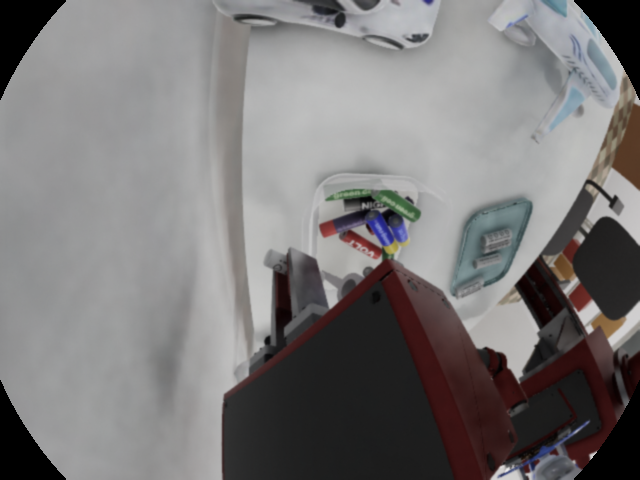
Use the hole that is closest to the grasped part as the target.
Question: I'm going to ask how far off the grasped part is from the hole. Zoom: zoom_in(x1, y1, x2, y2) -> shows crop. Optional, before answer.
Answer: zoom_in(260, 230, 390, 360)
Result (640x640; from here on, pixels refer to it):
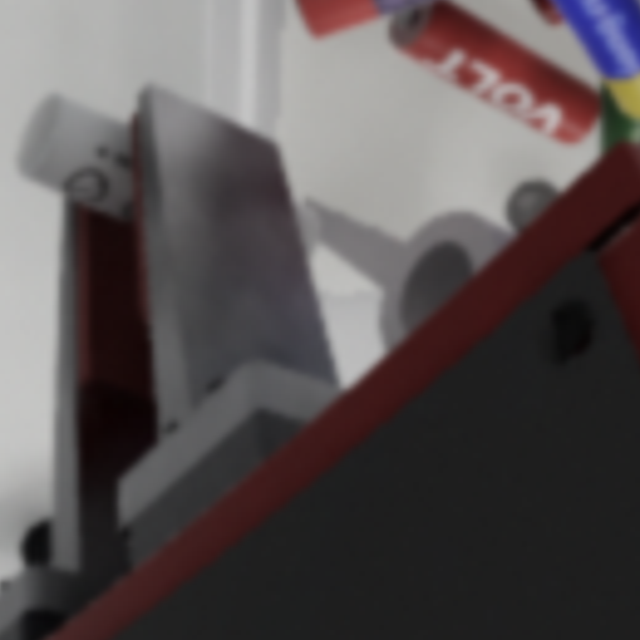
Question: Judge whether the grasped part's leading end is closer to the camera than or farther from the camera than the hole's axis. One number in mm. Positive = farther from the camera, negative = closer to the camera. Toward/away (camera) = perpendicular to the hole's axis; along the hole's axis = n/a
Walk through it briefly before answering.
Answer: Leading end at [302, 248], hole at [435, 291]
Gap along the axis ≈ 33.7 mm
Pushed straight in, it lands at [449, 306]
Its miss has a component of 19.3 px closer to the camera
Scale that way ≈ 3.35 px/mm
Offset = 19.3 / 3.35 = 5.8 mm
=> -5.8
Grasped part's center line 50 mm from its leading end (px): [36, 133]
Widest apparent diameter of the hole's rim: 107 px
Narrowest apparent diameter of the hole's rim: 65 px
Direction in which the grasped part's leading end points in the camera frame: [0.79, 0.41, 0.45]
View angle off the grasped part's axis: 59°
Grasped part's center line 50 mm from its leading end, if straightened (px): [36, 136]
